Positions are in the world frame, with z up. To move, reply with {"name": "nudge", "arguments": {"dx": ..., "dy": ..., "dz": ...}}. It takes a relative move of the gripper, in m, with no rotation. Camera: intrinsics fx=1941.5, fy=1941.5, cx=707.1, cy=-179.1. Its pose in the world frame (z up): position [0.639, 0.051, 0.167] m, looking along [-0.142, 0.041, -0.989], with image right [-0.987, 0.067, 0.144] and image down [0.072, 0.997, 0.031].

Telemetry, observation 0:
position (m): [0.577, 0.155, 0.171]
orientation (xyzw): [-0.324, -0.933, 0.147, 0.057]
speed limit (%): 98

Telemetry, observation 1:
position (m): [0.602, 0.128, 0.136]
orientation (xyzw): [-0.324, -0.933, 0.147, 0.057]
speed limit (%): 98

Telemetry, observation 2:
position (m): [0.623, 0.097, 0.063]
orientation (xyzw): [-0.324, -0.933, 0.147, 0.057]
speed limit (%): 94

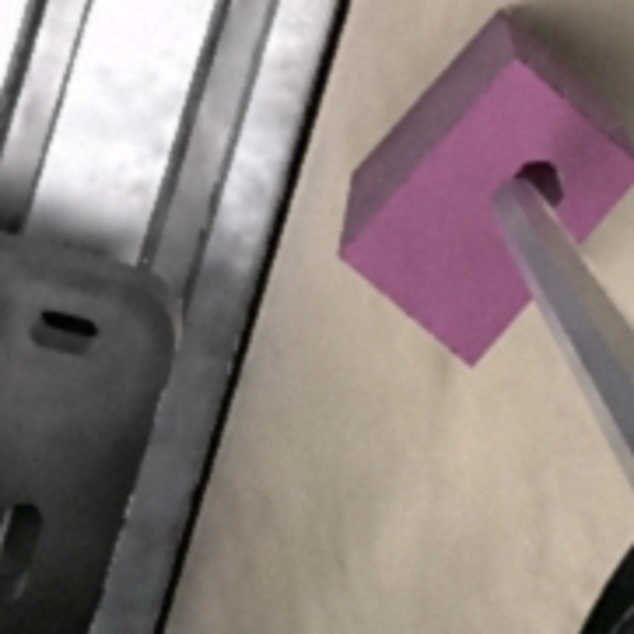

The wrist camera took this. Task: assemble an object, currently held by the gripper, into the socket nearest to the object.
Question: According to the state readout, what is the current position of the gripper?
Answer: [0.623, 0.097, 0.063]
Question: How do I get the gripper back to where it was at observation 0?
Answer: {"name": "nudge", "arguments": {"dx": -0.046, "dy": 0.058, "dz": 0.108}}
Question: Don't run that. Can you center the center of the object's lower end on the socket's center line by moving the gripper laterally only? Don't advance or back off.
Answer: {"name": "nudge", "arguments": {"dx": -0.004, "dy": 0.002, "dz": 0.000}}
